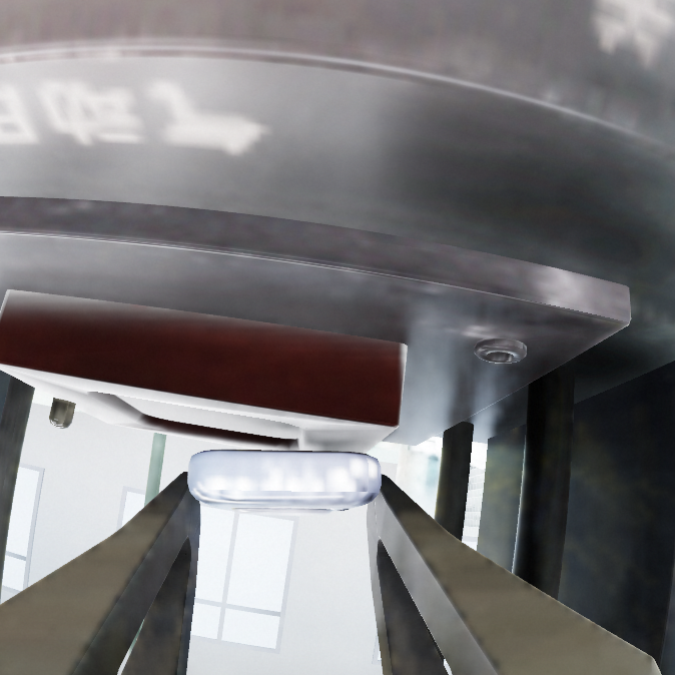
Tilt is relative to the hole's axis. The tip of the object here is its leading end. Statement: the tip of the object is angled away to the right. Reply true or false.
false
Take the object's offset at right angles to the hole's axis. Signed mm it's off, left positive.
-19.1 mm
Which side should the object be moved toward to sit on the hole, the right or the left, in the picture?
left
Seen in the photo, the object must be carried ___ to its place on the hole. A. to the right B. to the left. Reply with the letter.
B
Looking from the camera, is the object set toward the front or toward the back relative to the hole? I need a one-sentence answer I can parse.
It is set toward the front.
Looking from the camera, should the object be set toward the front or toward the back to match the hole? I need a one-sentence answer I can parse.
It should be set toward the back.
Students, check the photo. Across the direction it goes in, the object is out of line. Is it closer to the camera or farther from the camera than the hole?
Closer
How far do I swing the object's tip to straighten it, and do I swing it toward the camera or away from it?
3°, toward the camera
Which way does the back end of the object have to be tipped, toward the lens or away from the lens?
Away from the lens
